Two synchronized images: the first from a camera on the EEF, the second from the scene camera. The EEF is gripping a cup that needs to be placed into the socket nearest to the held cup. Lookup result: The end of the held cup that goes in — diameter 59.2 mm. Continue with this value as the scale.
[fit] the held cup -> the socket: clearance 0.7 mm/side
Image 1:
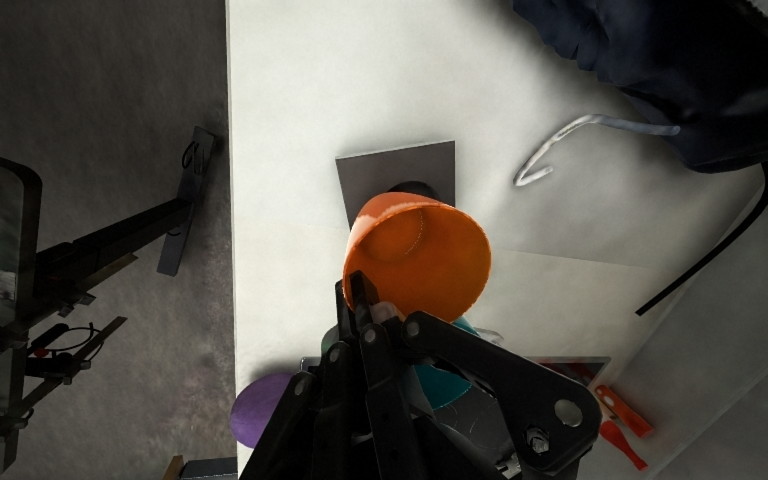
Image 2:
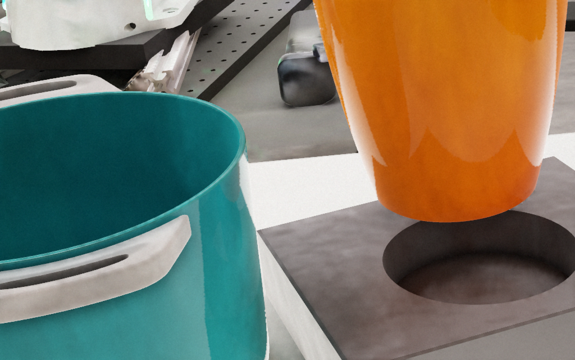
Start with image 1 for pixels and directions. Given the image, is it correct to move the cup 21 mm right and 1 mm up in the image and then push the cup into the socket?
Yes. It's already straight, so go ahead.
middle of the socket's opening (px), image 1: [410, 216]
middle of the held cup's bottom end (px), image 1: [389, 224]
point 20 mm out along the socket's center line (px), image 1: [417, 224]
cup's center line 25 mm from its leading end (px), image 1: [396, 236]
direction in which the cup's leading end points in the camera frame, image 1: [-0.18, -0.41, 0.89]
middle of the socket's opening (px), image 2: [480, 253]
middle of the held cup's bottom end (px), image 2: [455, 186]
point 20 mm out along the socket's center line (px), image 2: [476, 195]
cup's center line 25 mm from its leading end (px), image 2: [449, 115]
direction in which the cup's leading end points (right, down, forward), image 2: [0.13, 0.90, 0.42]
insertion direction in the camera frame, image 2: [0.12, 0.90, 0.41]
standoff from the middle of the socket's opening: 14 mm
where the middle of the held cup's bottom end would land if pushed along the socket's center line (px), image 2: [457, 224]
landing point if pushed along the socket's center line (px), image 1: [386, 218]
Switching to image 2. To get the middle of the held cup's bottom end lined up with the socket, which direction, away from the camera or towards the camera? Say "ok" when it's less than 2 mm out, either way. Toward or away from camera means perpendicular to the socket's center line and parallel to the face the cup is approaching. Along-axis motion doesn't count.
towards
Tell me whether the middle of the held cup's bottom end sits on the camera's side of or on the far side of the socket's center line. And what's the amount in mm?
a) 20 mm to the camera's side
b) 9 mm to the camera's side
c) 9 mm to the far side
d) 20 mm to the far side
d
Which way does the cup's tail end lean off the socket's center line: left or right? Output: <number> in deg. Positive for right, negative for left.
-1
